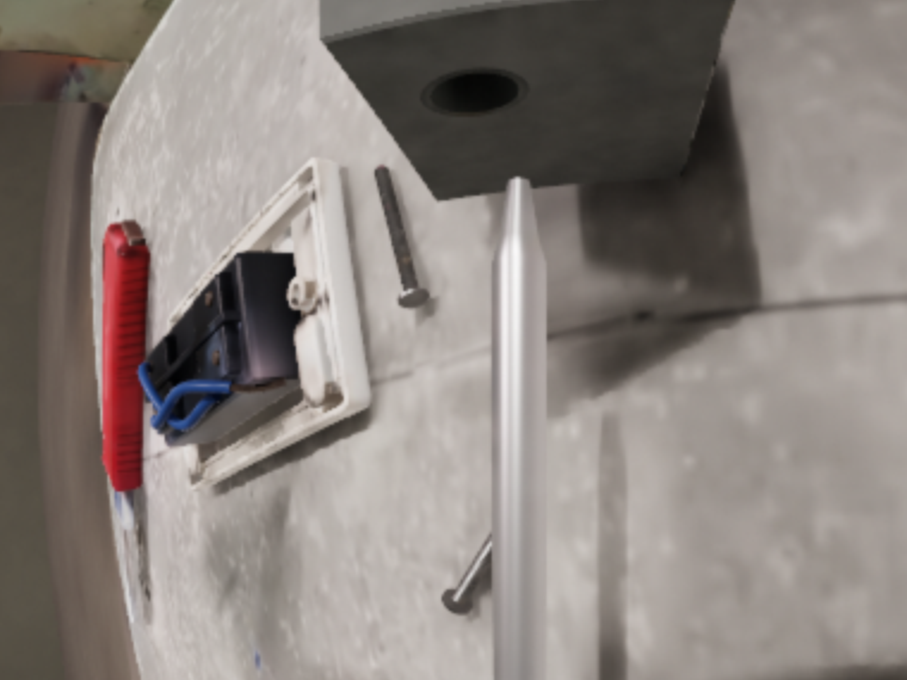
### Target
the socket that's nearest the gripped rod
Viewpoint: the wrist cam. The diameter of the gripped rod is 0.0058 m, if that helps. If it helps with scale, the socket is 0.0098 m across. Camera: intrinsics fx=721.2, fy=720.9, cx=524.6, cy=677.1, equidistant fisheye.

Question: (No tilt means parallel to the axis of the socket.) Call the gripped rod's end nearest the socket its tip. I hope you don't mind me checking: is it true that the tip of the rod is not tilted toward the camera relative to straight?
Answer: Yes
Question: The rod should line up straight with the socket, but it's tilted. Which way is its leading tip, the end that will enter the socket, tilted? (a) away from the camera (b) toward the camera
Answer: a
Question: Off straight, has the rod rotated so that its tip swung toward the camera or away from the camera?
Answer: Away from the camera
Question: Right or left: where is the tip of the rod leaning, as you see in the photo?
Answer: right
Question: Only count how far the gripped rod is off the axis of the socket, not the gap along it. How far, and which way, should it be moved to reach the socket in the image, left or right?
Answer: 3.7 mm left
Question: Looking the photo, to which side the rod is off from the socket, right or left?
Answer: Right
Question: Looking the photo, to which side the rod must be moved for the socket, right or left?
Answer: Left
